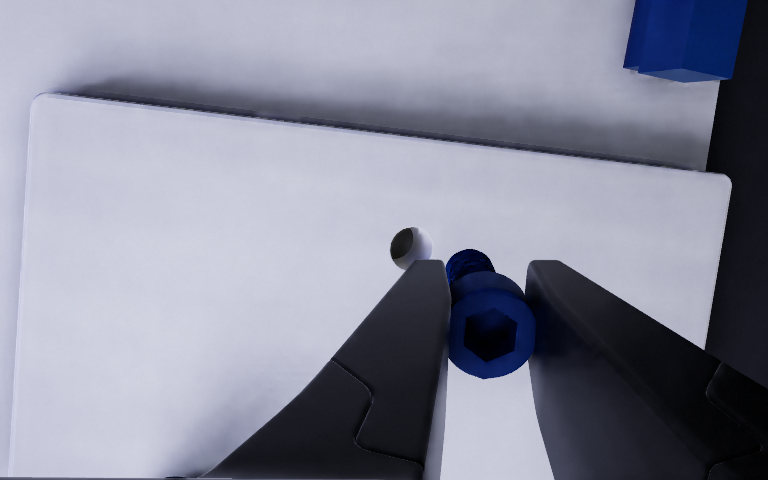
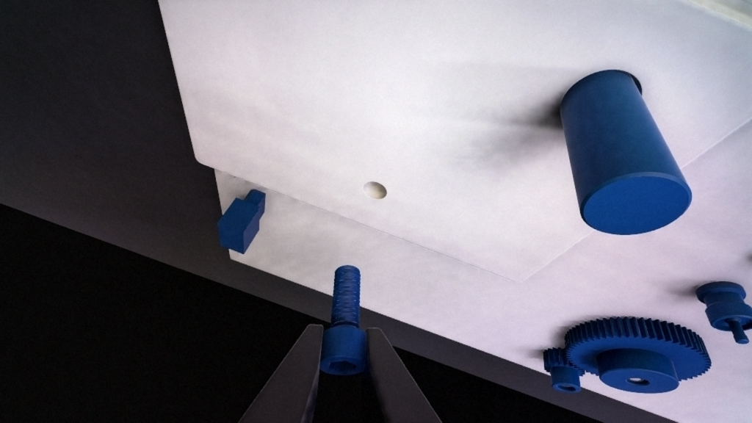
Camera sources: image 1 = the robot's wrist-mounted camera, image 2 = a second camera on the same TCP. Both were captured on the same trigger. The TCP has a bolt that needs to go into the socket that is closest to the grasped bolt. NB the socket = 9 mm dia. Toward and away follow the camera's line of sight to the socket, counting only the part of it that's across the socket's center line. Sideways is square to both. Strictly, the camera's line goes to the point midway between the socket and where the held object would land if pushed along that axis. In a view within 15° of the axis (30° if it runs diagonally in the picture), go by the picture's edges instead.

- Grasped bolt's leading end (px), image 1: (468, 271)
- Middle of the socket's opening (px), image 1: (411, 249)
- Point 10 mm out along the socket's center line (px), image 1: (425, 256)
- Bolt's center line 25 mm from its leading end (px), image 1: (487, 325)
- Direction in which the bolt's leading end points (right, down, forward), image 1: [0.01, -0.25, 0.97]
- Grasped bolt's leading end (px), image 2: (347, 272)
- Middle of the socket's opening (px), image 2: (374, 190)
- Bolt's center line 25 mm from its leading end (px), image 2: (343, 353)
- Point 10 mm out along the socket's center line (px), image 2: (367, 210)
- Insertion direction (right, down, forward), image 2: [0.25, -0.73, 0.64]
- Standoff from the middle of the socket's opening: 35 mm
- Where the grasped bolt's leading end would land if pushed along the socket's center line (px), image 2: (375, 194)
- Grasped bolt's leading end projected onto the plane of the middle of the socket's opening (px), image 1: (408, 240)

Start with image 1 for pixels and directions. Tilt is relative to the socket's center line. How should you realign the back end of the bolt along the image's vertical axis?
Tilt it up

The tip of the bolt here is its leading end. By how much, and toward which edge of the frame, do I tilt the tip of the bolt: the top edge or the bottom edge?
12° toward the bottom edge

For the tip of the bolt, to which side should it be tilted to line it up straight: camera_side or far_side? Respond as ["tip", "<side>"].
["tip", "camera_side"]

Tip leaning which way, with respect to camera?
Away from the camera.

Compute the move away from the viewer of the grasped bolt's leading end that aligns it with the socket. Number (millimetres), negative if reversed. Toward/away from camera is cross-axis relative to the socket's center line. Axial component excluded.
+1

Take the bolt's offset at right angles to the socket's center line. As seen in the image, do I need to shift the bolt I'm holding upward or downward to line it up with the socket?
downward
